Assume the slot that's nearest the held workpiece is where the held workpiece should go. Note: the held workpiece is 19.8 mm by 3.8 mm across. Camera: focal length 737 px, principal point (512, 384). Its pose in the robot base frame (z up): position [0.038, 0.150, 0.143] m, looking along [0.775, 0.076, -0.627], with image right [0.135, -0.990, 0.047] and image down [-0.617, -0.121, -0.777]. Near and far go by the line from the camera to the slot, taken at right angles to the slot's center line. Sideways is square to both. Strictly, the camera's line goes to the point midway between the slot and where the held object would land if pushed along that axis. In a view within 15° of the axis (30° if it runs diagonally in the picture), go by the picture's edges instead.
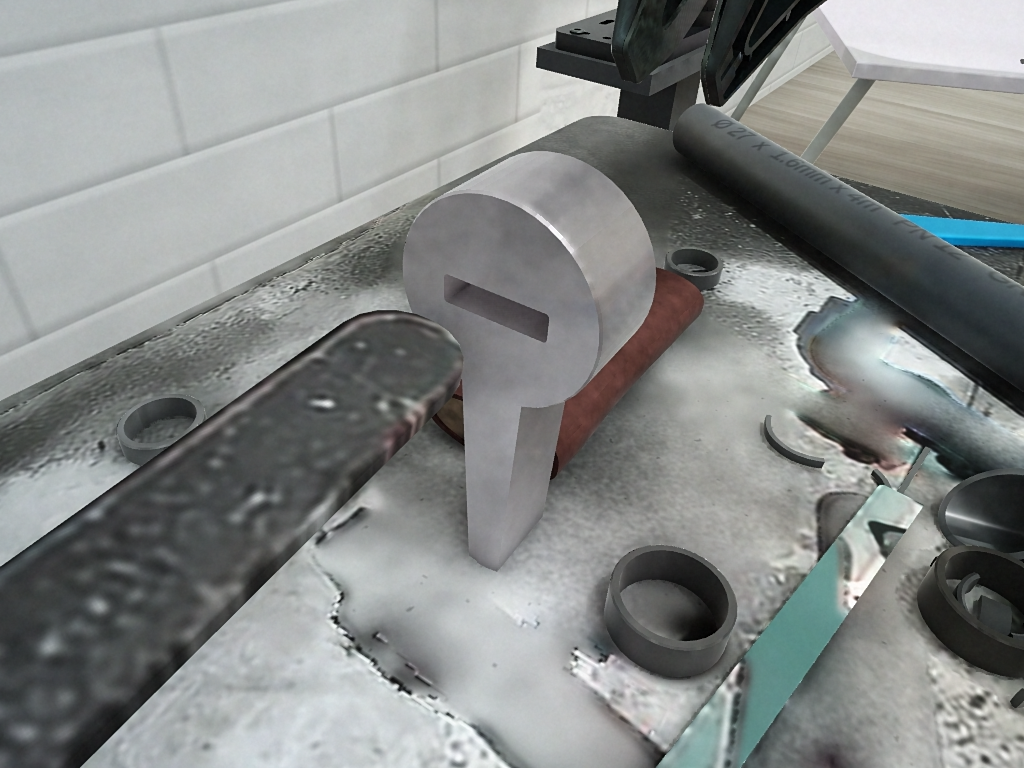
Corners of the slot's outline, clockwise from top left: (443, 273), (549, 315), (546, 343), (443, 300)
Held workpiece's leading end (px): (433, 329)
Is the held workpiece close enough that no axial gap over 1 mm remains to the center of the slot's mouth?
No
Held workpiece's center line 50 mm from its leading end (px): (179, 541)
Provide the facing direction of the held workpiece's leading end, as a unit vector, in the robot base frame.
[0.94, -0.35, -0.03]
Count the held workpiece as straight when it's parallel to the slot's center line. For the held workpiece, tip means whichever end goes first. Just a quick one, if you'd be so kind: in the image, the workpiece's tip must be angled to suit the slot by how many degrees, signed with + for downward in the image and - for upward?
+2.4°
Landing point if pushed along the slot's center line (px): (490, 286)
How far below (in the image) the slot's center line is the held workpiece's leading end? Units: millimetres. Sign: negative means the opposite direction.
-3
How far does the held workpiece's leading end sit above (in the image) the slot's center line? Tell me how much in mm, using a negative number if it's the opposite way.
+3
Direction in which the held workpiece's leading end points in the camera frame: [0.47, -0.51, 0.72]
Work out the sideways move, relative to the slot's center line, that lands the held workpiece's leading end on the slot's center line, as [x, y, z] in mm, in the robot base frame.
[-0.4, -0.9, -4.0]
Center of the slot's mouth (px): (494, 307)
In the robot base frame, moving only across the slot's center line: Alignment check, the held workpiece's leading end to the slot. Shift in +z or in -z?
-z
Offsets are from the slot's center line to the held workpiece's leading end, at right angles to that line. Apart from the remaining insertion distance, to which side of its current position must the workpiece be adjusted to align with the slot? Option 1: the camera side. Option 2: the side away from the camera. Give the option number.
2
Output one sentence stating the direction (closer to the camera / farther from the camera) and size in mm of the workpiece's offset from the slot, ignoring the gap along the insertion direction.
The workpiece is 2 mm closer to the camera.
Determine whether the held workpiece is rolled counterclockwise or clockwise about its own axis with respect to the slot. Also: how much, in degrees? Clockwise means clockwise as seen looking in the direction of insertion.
Clockwise, 9.6°
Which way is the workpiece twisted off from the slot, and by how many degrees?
Clockwise, 9.6°
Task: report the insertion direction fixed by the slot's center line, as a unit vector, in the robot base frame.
[0.91, -0.42, 0.00]
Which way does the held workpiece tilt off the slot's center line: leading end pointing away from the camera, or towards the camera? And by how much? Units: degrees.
Away, 4.4°
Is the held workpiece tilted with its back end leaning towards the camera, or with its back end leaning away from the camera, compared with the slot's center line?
Towards
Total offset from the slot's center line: 4 mm
